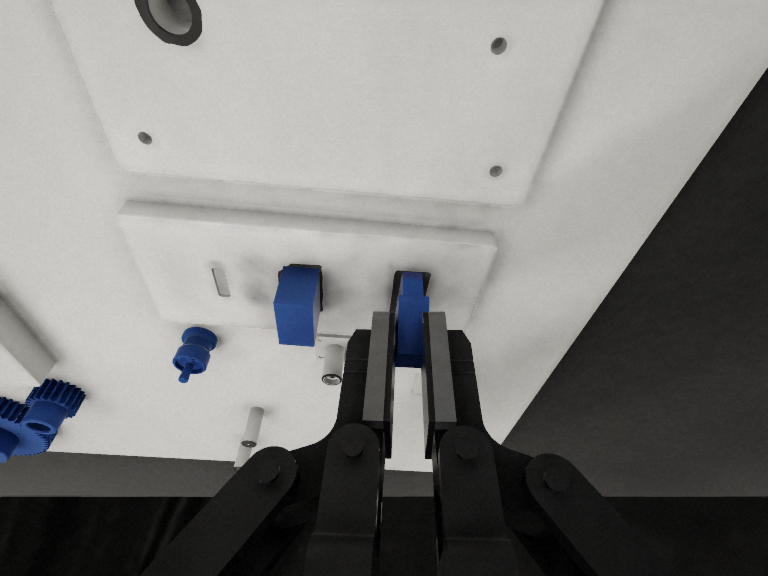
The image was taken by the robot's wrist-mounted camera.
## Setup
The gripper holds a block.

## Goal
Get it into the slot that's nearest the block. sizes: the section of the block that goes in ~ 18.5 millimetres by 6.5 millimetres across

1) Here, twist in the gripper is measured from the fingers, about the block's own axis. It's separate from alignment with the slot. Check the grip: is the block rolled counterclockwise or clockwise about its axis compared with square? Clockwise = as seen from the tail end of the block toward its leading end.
clockwise
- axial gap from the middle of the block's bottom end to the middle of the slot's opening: 1.7 mm

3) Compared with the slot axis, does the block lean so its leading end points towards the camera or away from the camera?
towards

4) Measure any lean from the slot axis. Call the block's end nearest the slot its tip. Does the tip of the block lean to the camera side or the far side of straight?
It leans to the camera side, by 10°.
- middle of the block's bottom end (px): [408, 288]
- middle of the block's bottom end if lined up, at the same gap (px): [408, 299]

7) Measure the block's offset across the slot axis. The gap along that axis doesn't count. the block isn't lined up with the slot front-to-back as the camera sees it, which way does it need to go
back, away from the camera

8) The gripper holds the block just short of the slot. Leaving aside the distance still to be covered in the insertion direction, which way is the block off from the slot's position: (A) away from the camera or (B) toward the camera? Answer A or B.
B
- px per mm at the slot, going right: 2.9
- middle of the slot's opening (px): [408, 296]
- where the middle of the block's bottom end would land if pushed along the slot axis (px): [408, 284]
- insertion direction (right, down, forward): [0.02, -0.72, 0.69]
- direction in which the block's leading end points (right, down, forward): [0.02, -0.83, 0.56]
